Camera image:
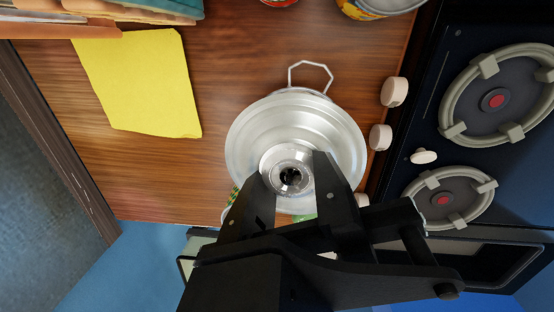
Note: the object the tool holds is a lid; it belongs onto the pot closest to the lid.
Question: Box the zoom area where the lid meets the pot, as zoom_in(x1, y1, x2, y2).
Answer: zoom_in(180, 0, 470, 290)
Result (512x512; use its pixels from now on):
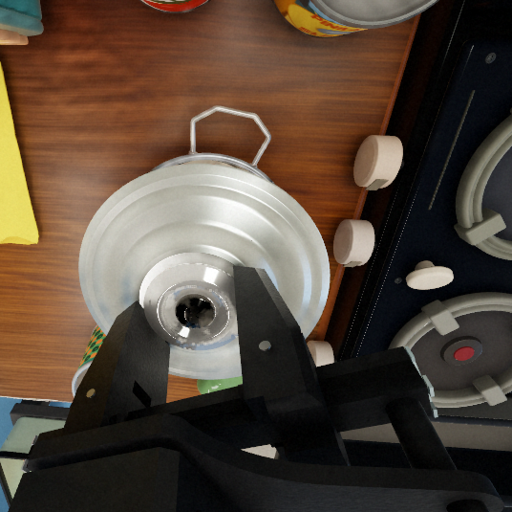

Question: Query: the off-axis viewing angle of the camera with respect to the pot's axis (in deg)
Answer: 25.4

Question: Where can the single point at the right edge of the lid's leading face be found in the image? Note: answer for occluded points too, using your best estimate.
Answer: (326, 293)

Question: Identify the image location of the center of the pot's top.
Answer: (202, 244)

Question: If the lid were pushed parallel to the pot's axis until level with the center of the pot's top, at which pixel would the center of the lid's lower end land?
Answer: (199, 220)

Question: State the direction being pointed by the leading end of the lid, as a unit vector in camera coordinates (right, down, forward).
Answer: [0.14, -0.50, 0.85]

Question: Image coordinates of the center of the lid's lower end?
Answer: (198, 287)

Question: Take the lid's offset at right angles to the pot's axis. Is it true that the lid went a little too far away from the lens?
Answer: No

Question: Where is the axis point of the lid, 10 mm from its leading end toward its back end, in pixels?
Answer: (196, 302)

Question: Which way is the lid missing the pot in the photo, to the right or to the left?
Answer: It's missing it to the left.

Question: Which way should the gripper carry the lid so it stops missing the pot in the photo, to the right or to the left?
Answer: It should carry it to the right.

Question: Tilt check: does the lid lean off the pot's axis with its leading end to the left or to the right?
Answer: Right

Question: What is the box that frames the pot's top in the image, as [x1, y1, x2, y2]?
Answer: [116, 152, 292, 316]
